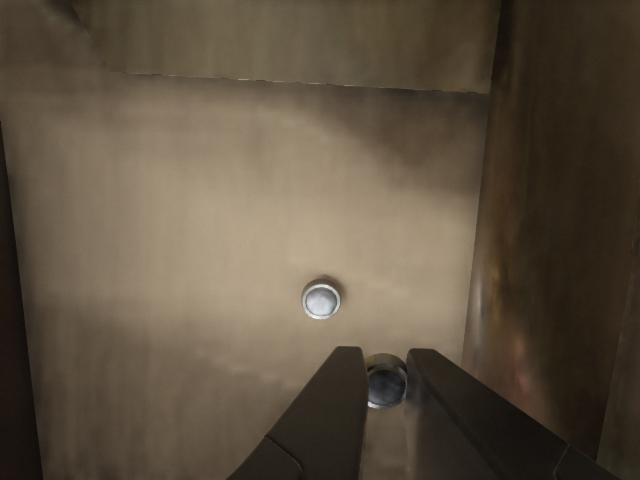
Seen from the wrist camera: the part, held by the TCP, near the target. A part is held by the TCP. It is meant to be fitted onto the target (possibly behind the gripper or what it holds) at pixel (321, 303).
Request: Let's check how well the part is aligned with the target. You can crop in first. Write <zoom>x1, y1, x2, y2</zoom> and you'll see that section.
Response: <zoom>260, 180, 520, 440</zoom>
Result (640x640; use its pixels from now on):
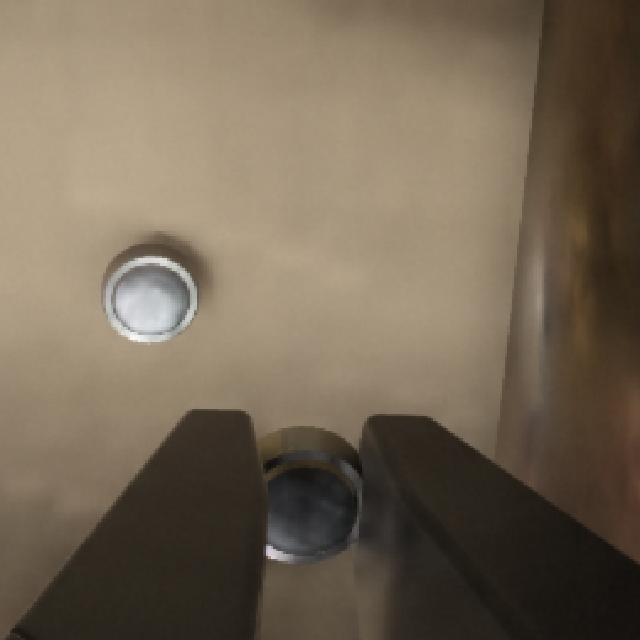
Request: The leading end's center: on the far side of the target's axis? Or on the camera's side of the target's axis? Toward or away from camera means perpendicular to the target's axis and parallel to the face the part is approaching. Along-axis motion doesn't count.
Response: Camera's side
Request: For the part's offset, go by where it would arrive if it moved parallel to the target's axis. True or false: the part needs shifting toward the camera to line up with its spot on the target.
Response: False
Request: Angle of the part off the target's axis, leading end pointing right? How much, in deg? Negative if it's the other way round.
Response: 0
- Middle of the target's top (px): [150, 303]
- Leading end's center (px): [299, 483]
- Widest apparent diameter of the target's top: 97 px
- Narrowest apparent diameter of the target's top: 89 px
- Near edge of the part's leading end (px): [293, 423]
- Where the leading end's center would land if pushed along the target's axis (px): [253, 248]
